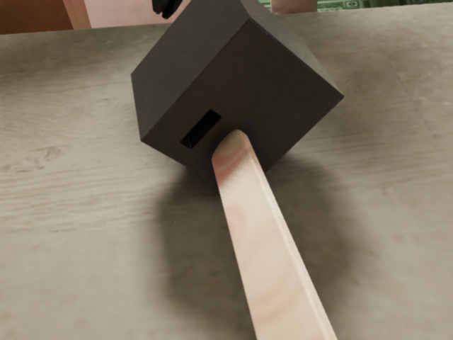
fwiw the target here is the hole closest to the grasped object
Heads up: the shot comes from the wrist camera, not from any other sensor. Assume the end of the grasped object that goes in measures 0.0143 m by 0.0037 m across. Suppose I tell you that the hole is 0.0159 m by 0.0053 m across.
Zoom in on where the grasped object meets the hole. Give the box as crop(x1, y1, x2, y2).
crop(110, 60, 300, 250)
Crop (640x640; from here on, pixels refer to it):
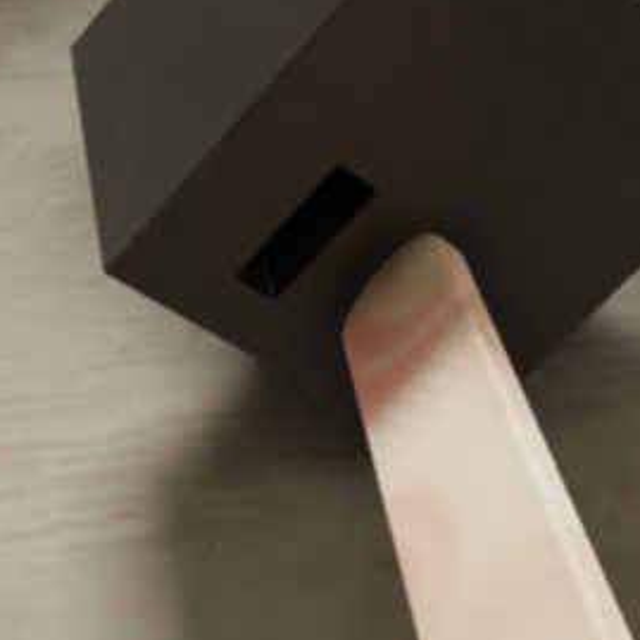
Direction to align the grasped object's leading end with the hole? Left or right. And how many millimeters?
7.1 mm left
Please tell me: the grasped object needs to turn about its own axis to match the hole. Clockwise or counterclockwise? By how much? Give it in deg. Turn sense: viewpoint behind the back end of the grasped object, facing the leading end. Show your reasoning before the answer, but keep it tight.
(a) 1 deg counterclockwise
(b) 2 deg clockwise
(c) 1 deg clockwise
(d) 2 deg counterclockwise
Across its leading end, its midline runs from (363,308) to (425,241)
Matched to the hole, that would run from (364,309) to (424,240)
So it's rolled about 2° clockwise
Answer: d
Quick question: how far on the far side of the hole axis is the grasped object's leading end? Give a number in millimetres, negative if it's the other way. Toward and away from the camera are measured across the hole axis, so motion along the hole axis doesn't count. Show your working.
Leading end at (394,275), hole at (305,234)
Gap along the axis ≈ 1.7 mm
Pushed straight in, it lands at (391,265)
Its miss has a component of 57.1 px to the far side
Scale that way ≈ 8.12 px/mm
Offset = 57.1 / 8.12 = 7.0 mm
Answer: 7.0
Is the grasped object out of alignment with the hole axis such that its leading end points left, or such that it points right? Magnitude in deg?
1 deg right
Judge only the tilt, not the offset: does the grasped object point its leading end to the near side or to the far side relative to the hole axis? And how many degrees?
14 deg to the far side
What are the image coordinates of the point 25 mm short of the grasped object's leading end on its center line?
(432,388)
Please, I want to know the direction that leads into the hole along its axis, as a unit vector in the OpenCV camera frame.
[-0.21, -0.62, 0.76]
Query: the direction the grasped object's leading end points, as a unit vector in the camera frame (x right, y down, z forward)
[-0.13, -0.44, 0.89]
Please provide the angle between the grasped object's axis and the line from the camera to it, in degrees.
24
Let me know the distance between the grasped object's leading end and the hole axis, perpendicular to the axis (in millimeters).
10.0
